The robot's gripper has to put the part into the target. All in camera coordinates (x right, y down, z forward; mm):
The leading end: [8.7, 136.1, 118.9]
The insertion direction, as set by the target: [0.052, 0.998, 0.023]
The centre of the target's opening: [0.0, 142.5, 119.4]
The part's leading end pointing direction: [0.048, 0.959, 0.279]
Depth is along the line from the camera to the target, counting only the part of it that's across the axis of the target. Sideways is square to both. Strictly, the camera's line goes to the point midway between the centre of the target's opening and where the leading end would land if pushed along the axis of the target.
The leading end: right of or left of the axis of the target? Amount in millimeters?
right, 9 mm
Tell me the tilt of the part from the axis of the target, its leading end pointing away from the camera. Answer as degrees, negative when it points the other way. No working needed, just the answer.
+15
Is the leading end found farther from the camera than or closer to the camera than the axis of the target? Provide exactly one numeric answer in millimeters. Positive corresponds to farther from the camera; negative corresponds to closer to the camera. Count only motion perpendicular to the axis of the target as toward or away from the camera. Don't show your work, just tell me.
-1
